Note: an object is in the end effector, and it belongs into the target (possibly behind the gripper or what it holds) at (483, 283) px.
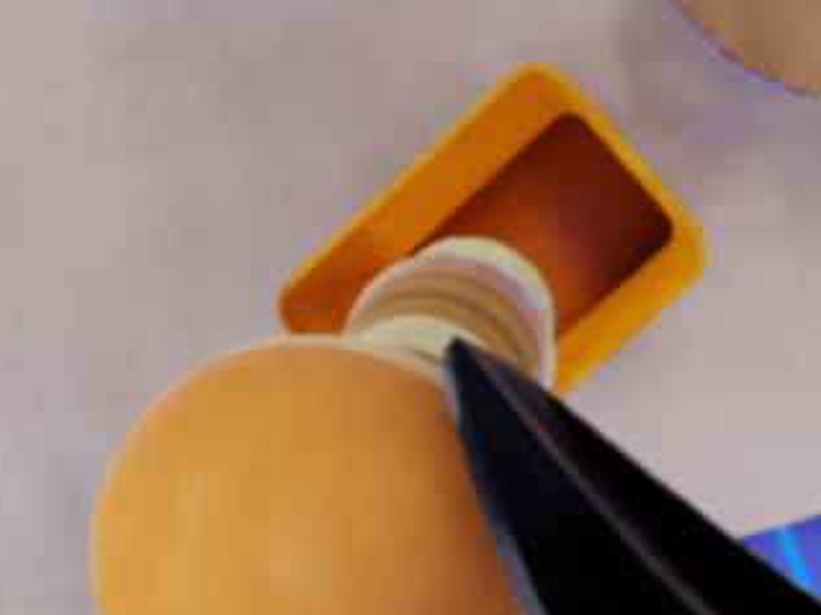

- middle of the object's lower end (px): [471, 317]
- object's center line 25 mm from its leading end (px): [442, 365]
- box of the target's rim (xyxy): [271, 59, 713, 492]
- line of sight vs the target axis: 11°
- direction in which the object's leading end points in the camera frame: [0.24, -0.11, 0.97]

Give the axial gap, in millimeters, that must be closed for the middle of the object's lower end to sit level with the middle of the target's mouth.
Hard to tell when looking along the axis: roughly 20 to 41 mm. A look from the side would help.
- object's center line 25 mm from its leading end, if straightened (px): [443, 340]
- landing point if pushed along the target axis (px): [498, 295]

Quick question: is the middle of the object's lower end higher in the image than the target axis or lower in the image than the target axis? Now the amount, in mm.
lower, 2.5 mm

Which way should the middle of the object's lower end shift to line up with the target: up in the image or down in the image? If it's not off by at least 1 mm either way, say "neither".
up

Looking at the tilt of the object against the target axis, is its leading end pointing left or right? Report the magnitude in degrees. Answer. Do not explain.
0°

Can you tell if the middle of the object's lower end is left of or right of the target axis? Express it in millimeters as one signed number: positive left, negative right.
-3.2

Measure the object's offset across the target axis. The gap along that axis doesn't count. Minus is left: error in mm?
3.2 mm

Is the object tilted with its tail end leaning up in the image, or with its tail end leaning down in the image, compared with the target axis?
down

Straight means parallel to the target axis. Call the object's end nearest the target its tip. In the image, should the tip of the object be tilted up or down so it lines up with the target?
down
